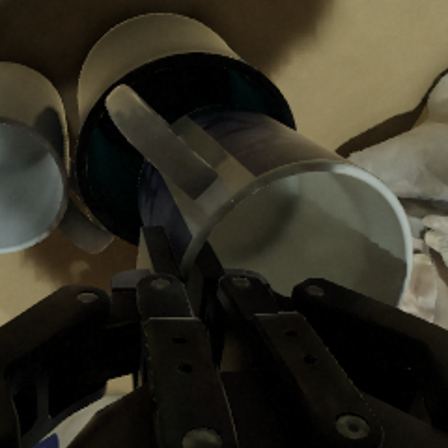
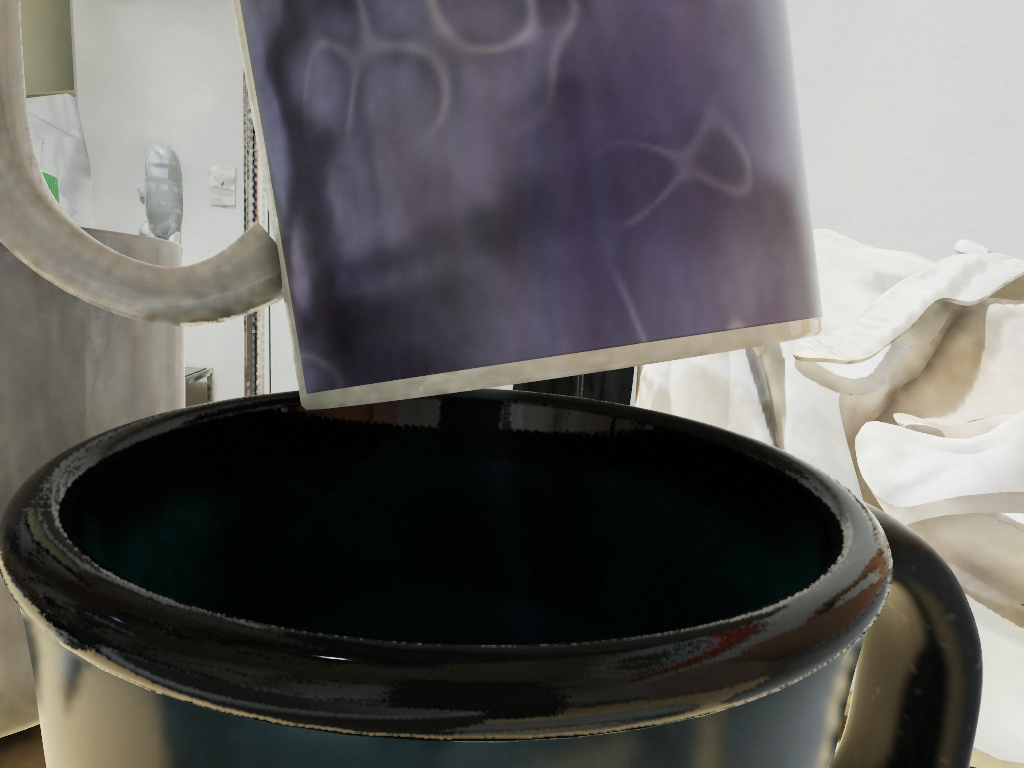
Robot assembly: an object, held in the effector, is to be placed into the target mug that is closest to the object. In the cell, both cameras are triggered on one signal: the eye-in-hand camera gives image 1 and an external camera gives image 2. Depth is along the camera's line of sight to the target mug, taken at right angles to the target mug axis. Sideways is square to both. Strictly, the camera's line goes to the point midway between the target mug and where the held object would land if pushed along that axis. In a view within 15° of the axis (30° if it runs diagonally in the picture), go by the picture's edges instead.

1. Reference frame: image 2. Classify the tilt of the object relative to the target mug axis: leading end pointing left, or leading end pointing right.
Right
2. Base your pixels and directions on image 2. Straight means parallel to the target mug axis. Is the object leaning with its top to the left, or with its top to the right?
Top to the left
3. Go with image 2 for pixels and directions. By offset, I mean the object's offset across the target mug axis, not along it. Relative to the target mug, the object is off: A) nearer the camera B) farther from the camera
B
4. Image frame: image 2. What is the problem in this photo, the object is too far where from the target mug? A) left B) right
B
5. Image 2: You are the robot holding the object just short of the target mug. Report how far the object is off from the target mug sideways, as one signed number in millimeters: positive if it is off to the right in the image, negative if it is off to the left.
+10.8 mm
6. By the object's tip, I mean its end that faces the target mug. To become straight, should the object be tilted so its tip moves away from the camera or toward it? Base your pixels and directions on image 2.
It should be tilted so its tip moves away from the camera.
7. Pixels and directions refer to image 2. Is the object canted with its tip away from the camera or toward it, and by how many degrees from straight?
Tip toward the camera, 6.4°
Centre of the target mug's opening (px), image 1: [191, 165]
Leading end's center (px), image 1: [220, 188]
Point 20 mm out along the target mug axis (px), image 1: [200, 188]
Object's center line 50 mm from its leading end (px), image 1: [257, 232]
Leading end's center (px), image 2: [552, 370]
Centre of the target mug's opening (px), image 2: [476, 445]
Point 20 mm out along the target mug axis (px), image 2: [483, 307]
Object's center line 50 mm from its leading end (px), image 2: [505, 48]
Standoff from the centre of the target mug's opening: 10.6 mm
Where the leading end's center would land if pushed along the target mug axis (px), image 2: [548, 436]
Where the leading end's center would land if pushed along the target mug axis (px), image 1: [215, 176]
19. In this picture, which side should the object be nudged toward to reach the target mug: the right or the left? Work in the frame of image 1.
It should be nudged toward the left.
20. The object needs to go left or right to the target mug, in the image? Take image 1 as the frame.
Left
